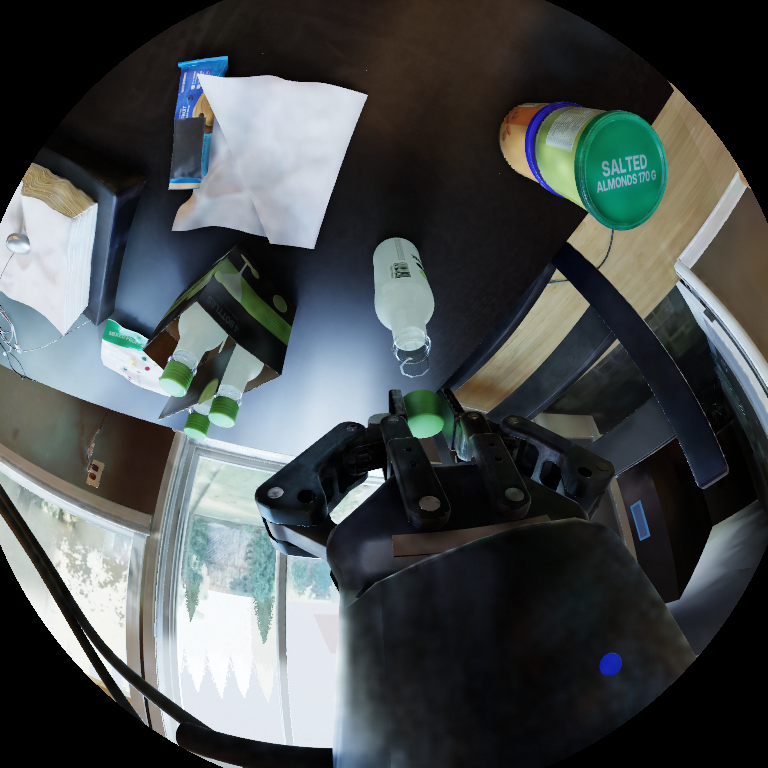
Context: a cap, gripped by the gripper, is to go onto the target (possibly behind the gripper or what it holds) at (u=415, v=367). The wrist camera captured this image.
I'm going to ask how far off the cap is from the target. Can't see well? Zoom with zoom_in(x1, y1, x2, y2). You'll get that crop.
zoom_in(360, 350, 470, 460)
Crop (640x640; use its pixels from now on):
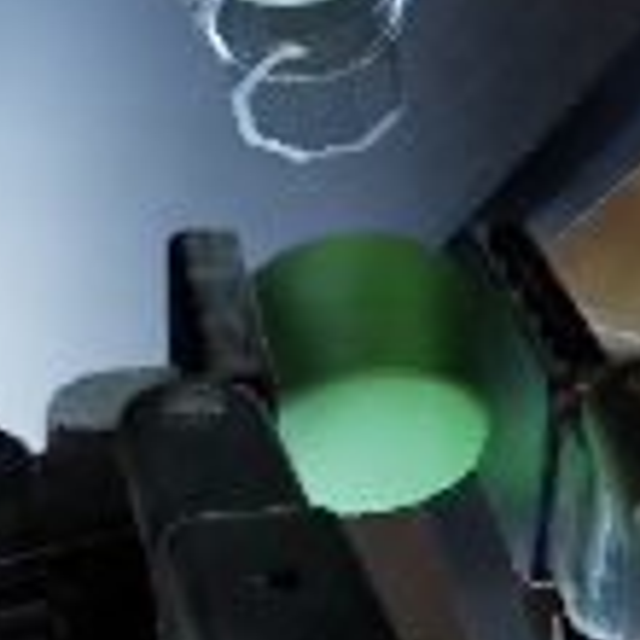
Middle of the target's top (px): x=321, y=101
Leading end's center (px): x=348, y=310
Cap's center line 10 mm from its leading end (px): x=360, y=386
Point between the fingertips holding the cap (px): x=345, y=310
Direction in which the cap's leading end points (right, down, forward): [-0.04, -0.72, 0.70]
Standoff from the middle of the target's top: 26.0 mm
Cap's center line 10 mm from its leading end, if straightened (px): x=360, y=391
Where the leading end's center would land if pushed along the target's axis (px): x=319, y=121
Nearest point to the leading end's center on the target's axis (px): x=350, y=291

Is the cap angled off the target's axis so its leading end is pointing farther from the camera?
Yes

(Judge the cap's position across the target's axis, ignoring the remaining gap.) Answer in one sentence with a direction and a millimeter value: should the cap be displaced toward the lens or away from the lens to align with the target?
It should be displaced 3.3 mm toward the lens.

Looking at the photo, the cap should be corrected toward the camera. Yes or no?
Yes
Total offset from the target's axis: 3.3 mm
